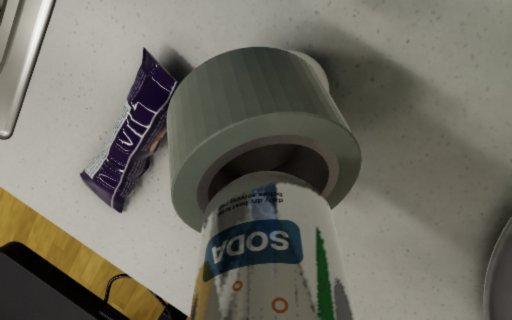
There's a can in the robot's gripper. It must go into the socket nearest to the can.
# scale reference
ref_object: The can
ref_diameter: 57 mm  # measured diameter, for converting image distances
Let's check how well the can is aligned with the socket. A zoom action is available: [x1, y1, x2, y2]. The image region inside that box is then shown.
[120, 70, 370, 320]
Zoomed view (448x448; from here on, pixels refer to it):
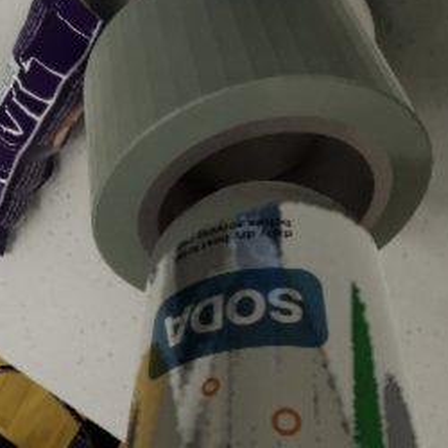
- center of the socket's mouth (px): [268, 212]
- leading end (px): [263, 245]
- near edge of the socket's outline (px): [247, 138]
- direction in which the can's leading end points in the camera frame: [-0.01, -0.64, 0.77]
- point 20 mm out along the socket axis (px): [286, 274]
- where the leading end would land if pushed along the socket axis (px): [255, 216]
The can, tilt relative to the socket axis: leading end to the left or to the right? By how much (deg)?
9 deg right
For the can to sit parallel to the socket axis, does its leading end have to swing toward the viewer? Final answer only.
yes
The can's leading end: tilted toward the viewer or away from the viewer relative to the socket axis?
away
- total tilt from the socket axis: 13 deg
